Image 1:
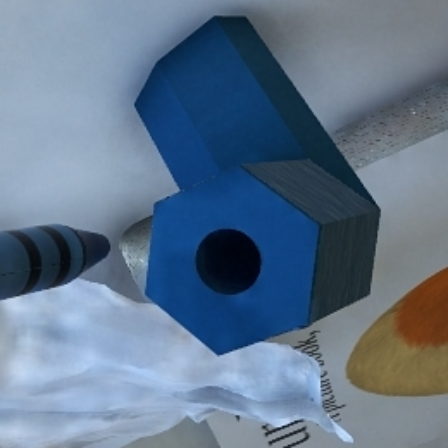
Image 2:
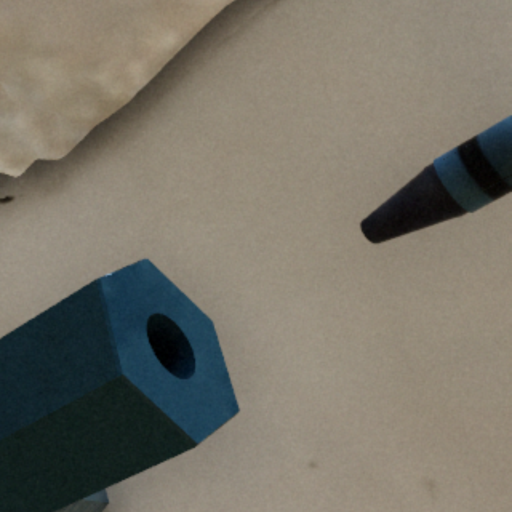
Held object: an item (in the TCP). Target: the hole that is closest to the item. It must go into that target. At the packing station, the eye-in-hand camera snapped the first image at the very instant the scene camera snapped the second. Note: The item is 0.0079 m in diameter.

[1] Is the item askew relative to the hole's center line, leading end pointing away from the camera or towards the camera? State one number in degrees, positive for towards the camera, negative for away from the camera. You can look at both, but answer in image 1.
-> 1

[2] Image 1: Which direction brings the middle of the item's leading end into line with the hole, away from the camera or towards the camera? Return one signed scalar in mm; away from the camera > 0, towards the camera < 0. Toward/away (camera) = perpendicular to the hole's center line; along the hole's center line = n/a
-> -5.8

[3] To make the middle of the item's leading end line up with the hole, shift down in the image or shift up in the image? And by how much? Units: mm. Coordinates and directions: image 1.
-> down, 6.2 mm
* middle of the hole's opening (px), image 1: (227, 261)
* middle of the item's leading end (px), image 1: (99, 246)
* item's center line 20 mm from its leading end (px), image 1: (24, 260)
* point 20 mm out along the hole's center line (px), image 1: (177, 275)
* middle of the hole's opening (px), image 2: (171, 345)
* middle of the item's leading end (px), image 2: (366, 233)
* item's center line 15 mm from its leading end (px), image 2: (472, 175)
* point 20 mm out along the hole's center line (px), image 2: (288, 282)
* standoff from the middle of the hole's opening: 29.2 mm
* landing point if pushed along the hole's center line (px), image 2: (194, 327)
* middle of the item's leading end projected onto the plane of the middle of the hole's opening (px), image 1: (182, 230)
